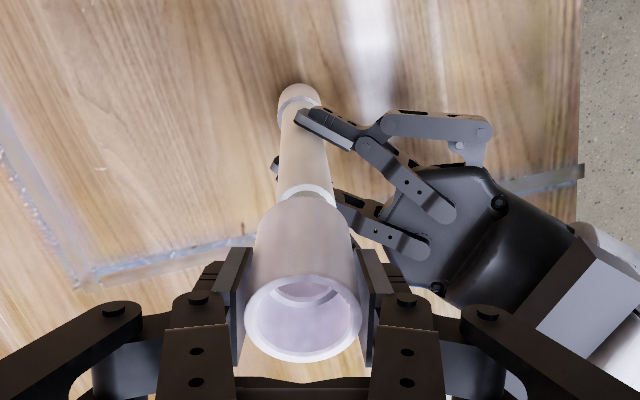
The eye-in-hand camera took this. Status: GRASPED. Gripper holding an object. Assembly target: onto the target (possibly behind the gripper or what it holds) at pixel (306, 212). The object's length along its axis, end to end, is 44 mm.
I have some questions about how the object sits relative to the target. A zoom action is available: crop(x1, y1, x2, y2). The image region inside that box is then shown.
crop(190, 90, 430, 330)
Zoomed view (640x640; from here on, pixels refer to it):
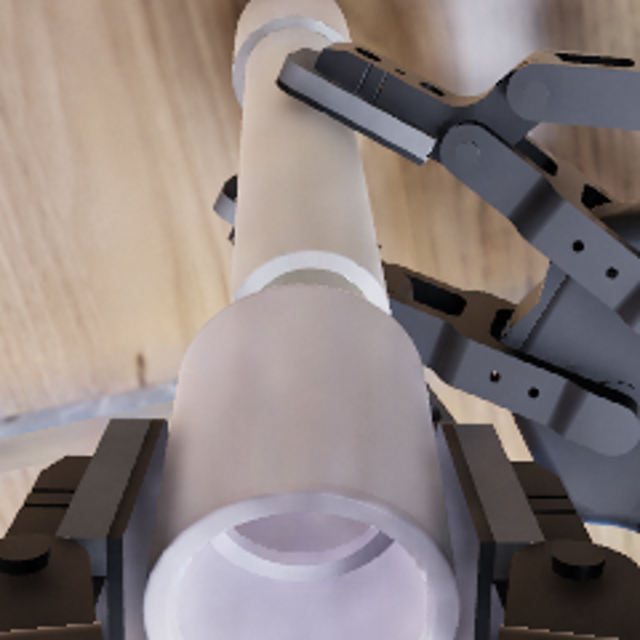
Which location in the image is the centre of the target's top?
(309, 326)
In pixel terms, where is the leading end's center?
(302, 390)
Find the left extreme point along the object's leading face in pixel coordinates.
(178, 395)
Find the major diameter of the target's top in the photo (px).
163 px
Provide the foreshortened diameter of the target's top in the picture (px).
142 px
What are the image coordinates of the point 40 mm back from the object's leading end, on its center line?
(302, 593)
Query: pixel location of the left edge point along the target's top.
(227, 330)
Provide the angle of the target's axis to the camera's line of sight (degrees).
28°
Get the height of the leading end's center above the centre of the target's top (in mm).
33.8 mm
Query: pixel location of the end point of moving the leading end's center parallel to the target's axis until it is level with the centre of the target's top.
(297, 284)
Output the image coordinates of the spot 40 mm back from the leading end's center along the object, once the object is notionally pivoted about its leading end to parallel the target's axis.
(309, 578)
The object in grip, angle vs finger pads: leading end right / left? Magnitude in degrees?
left, 1°
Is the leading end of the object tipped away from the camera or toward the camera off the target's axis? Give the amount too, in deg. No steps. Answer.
toward, 3°
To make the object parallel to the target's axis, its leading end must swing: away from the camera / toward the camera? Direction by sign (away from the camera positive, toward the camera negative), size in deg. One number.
3
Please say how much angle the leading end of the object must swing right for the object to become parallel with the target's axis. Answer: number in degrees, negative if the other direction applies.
-1
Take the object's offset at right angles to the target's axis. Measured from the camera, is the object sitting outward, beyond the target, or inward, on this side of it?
Inward
